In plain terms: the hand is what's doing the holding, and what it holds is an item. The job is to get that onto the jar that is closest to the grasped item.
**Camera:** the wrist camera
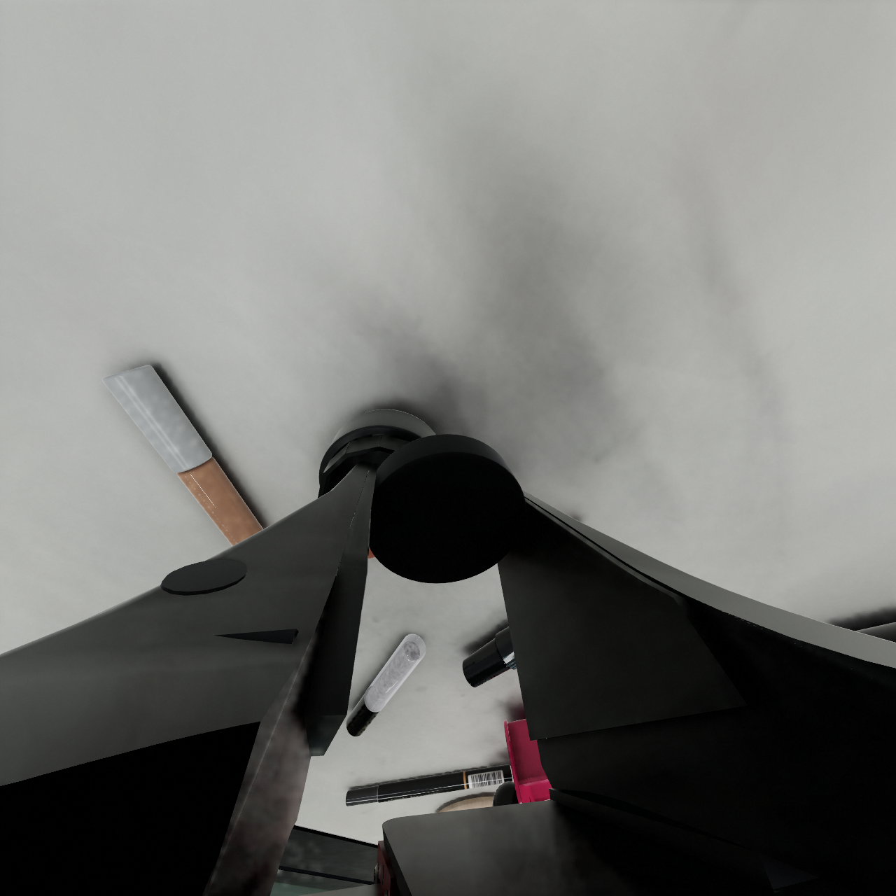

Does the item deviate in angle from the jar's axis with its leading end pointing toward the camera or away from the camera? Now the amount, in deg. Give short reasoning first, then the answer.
If it were straight, the item would be seen about 36° from end-on
It's seen about 36° from end-on
Its back end leans 36 - 36 = 0°
So: 0 degrees
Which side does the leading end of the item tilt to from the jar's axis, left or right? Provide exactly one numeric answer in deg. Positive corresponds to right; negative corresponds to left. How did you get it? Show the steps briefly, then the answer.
Leading end at [442, 500]
10 mm back along its center line: [446, 519]
If it were straight, that would be at [444, 520]
The difference has a component of 2.3 px right
At about 3.34 px/mm, that's 2.3 / 3.34 = 0.7 mm
Its back end leans asin(0.7 / 10) = 4° that way, so its leading end points left
So: -4
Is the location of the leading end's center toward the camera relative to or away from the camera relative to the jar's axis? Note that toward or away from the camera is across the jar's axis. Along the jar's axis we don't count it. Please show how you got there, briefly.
Leading end at [442, 500], jar at [381, 502]
Gap along the axis ≈ 4.3 mm
Pushed straight on, it lands at [441, 492]
Its miss has a component of 11.6 px toward the camera
Scale that way ≈ 2.44 px/mm
Offset = 11.6 / 2.44 = 4.8 mm
So: Toward
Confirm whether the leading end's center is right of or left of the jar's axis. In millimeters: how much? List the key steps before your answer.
Leading end at [442, 500], jar at [381, 502]
Gap along the axis ≈ 4.3 mm
Pushed straight on, it lands at [441, 492]
Its miss has a component of 60.2 px right
Scale that way ≈ 2.98 px/mm
Offset = 60.2 / 2.98 = 20.2 mm
So: Right, 20.2 mm
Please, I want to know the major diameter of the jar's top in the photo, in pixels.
123 px
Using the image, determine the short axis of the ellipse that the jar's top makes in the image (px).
99 px
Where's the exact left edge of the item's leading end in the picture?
[367, 500]
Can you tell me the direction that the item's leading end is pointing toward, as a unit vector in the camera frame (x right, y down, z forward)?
[-0.14, -0.44, 0.89]
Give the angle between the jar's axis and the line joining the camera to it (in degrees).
37 degrees
